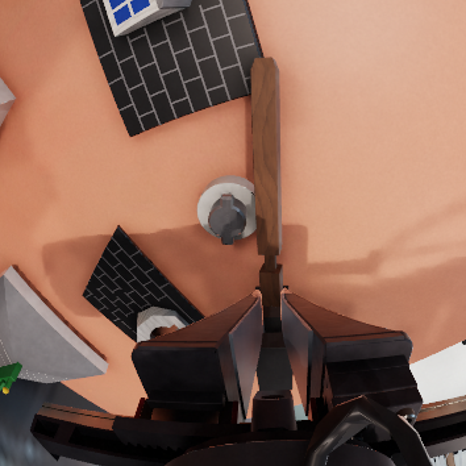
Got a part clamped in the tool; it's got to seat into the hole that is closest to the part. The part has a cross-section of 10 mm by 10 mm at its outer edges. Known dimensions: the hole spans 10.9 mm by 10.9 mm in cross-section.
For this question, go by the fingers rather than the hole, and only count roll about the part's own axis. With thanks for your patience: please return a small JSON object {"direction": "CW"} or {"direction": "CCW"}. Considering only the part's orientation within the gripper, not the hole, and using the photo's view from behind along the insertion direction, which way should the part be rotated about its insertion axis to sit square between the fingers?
{"direction": "CCW"}
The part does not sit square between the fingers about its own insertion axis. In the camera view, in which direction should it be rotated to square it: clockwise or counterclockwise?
Counterclockwise
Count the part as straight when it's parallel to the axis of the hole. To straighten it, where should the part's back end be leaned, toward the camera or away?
It should be leaned toward the camera.
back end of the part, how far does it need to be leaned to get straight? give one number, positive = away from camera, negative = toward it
-10°
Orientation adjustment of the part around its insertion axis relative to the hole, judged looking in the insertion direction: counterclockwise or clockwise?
counterclockwise
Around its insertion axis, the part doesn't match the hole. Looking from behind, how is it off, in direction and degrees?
Clockwise by 10°
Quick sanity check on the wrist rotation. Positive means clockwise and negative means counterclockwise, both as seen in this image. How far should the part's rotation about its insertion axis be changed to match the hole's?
-10°
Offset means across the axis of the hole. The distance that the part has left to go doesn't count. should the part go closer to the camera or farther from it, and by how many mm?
closer to the camera, 3.4 mm
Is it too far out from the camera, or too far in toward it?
Too far out from the camera, 3.4 mm.
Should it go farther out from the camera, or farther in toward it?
Farther in toward the camera, 3.4 mm.
